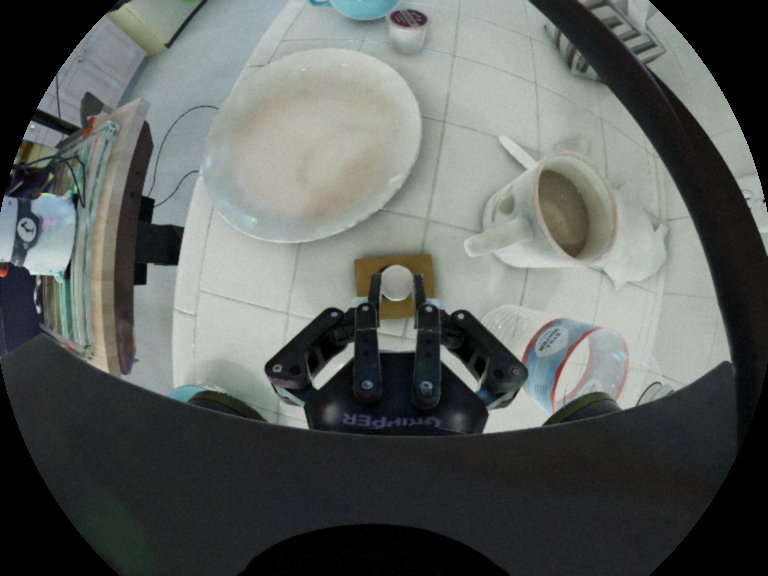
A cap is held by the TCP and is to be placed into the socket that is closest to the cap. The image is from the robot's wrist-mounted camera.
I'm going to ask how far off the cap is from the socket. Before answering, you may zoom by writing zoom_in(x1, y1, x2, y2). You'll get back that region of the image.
zoom_in(350, 230, 450, 330)
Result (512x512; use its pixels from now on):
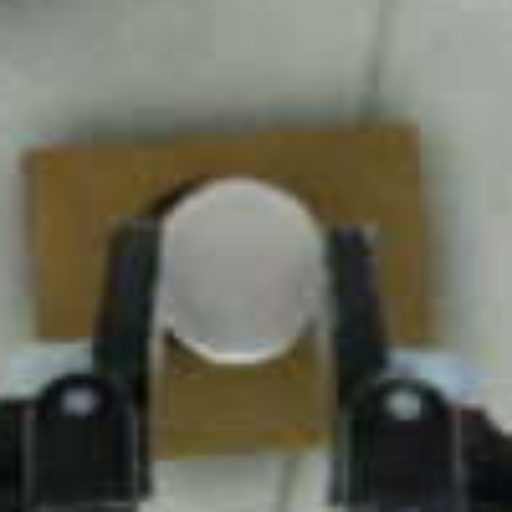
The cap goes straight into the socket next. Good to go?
No. Swing the cap's back end 7° down in the image, pivoting on its leading end. Shift the cap 2 mm left. Then slide it straight in.
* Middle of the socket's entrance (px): [216, 268]
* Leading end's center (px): [237, 276]
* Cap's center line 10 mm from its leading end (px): [239, 269]
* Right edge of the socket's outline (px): [307, 268]
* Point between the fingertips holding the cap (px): [238, 279]
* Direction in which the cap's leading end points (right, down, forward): [0.02, 0.08, 1.00]
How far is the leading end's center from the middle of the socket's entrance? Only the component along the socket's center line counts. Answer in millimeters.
Can't tell exactly from nearly end-on: roughly 10 to 35 mm. A look from the side would settle it.
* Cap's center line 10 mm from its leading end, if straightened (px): [240, 278]
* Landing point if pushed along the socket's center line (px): [229, 271]
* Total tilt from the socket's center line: 8°
